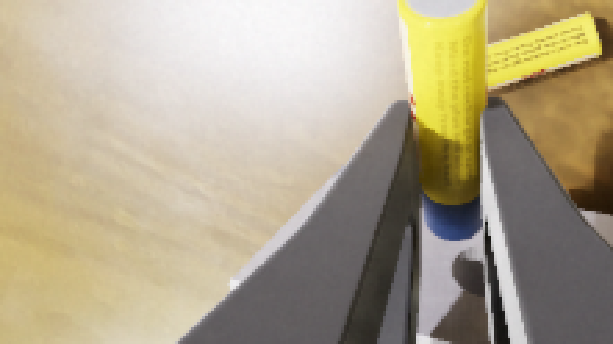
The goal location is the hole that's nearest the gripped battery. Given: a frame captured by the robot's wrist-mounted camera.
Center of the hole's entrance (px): [490, 269]
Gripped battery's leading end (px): [455, 218]
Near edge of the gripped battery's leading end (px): [455, 246]
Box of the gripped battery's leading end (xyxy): [424, 193, 486, 246]
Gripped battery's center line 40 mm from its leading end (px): [443, 24]
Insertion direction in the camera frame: [0.06, 0.90, 0.44]
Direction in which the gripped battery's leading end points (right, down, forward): [0.08, 0.70, 0.71]
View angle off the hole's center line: 49°
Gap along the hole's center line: 11 mm
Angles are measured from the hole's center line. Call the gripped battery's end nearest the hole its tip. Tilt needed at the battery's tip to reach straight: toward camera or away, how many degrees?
Toward, 19°
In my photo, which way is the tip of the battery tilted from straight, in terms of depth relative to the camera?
Away from the camera
